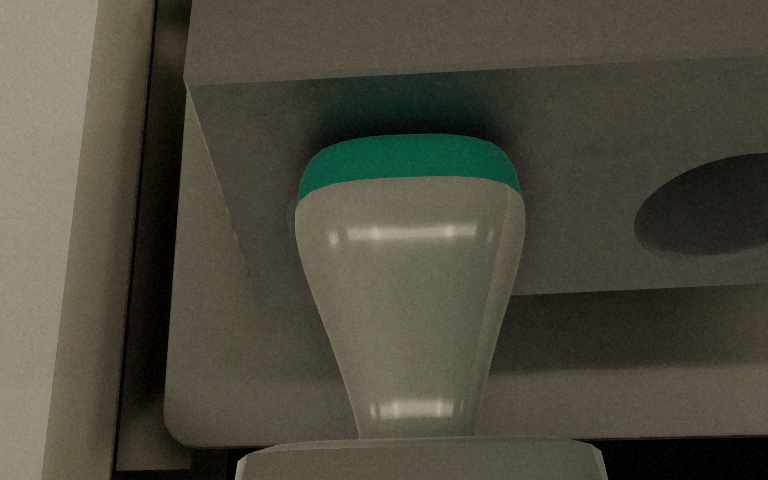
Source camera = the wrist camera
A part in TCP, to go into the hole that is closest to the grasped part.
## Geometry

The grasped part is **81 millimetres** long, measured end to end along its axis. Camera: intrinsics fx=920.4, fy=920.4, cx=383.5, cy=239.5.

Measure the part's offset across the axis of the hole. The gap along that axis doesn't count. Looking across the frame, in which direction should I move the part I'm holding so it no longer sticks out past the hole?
To the left.

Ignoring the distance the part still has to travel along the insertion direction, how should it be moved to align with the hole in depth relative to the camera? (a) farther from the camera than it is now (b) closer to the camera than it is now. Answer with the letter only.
a

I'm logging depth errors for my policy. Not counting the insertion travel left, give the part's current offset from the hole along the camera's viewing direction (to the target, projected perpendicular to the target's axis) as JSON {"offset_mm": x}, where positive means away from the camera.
{"offset_mm": -14.2}

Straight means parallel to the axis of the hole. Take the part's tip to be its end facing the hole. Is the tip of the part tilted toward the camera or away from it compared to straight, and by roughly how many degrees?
Toward the camera, 3°
